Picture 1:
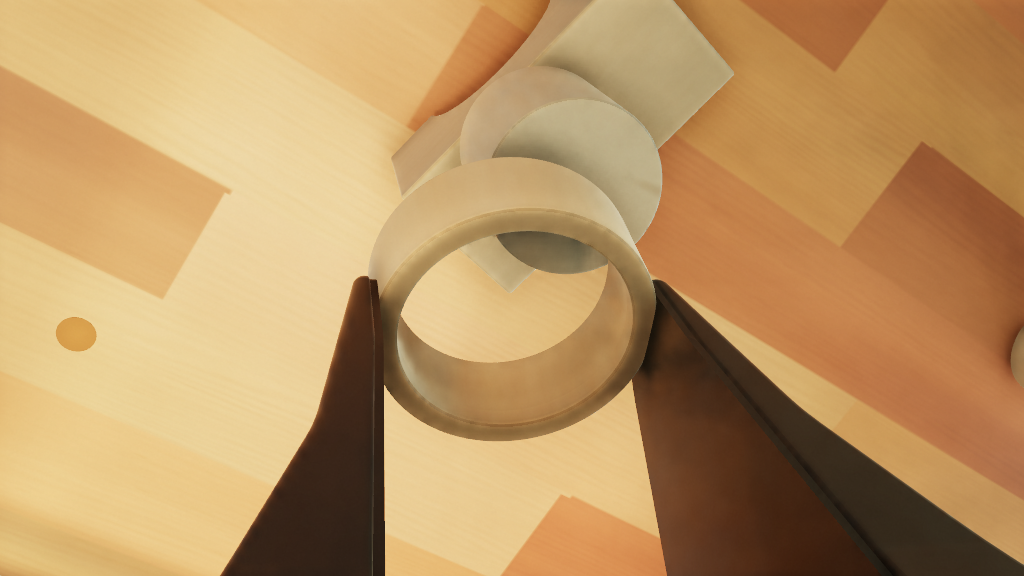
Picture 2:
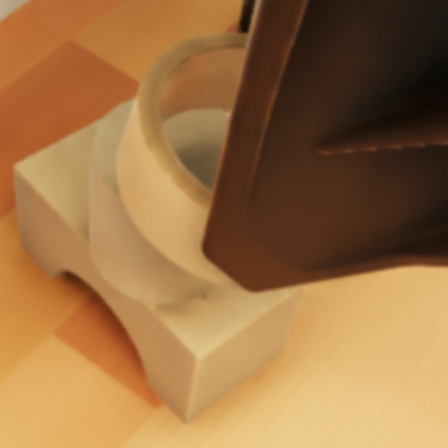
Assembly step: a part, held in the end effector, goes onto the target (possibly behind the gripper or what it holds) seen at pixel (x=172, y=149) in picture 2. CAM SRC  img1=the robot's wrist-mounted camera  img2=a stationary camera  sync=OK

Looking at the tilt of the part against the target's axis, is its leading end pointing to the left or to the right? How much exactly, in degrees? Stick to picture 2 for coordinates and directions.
11° left
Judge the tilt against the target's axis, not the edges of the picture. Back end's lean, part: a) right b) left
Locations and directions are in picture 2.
a
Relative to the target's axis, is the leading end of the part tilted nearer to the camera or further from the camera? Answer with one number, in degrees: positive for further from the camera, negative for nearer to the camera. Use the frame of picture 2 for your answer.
+1
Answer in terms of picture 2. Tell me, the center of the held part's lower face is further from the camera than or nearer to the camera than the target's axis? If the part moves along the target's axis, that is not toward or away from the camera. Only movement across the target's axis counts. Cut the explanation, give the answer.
nearer
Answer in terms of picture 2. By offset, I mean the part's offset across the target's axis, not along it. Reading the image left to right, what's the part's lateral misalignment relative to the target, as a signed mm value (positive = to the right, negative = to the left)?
+11.6 mm
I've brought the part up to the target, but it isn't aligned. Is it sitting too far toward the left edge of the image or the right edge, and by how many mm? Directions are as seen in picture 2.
The right edge, 11.6 mm
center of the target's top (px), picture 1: (575, 189)
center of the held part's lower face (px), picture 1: (501, 276)
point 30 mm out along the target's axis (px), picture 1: (632, 257)
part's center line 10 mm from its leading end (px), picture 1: (511, 314)
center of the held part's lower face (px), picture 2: (235, 186)
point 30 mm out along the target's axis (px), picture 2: (186, 16)
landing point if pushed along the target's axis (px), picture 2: (230, 213)
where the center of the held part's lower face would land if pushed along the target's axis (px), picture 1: (493, 259)
